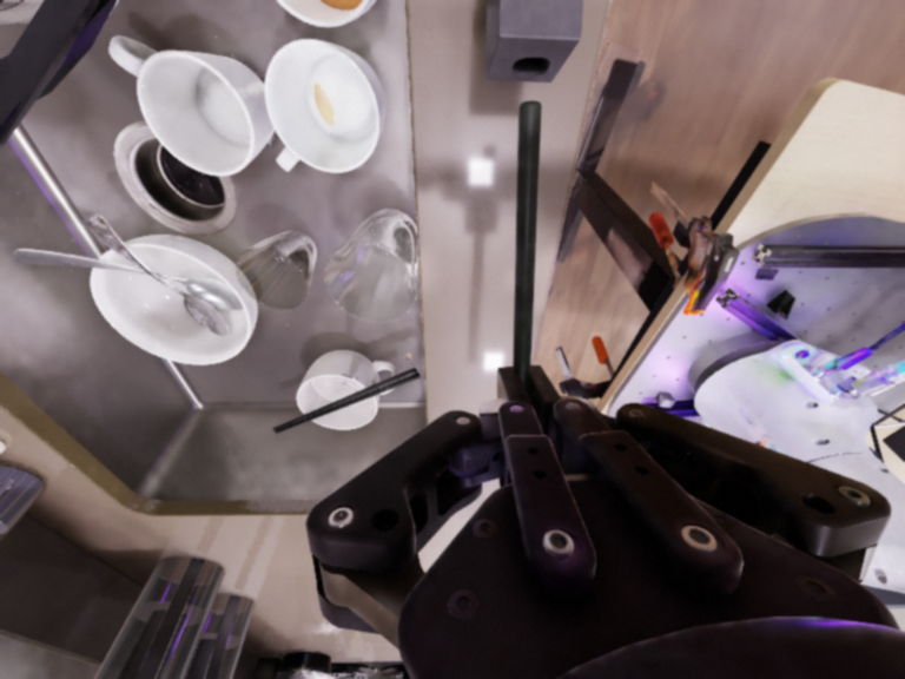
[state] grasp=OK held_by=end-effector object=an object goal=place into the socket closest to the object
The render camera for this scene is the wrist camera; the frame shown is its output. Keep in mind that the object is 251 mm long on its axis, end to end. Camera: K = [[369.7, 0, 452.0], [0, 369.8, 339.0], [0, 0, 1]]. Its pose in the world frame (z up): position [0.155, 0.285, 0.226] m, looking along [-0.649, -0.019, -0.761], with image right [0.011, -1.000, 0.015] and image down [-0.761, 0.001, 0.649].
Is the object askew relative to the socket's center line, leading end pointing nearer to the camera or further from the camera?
nearer
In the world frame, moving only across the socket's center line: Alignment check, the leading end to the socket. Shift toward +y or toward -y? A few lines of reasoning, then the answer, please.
Move to the right ≈ -0.3 mm, along [0.10, -0.98, 0.18]
Move further from the camera ≈ 8.3 mm, along [-0.47, -0.20, -0.86]
y: -0.3 × -0.98 + 8.3 × -0.2 = -1.4 mm
Final answer: -y
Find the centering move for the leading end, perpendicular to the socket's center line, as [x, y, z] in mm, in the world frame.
[-4.0, -1.4, -7.2]
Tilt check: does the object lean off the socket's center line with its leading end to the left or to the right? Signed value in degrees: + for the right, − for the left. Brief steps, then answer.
Leading end at (529, 102)
50 mm back along its center line: (525, 251)
If it were straight, that would be at (524, 252)
The difference has a component of 1.3 px to the right
At about 2.7 px/mm, that's 1.3 / 2.7 = 0.5 mm
Its rear end leans asin(0.5 / 50) = 1° that way, so its leading end points to the left
Final answer: -1
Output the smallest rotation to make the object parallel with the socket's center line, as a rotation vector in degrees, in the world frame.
[-1, 6, -2]
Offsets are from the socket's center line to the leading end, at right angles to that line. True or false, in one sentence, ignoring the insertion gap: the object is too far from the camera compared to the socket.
False, it is not too far from the camera.
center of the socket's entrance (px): (530, 67)
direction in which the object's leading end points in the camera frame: [-0.03, -0.95, -0.31]
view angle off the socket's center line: 65°
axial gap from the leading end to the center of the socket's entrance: 14.6 mm
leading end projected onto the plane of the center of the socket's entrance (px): (531, 54)
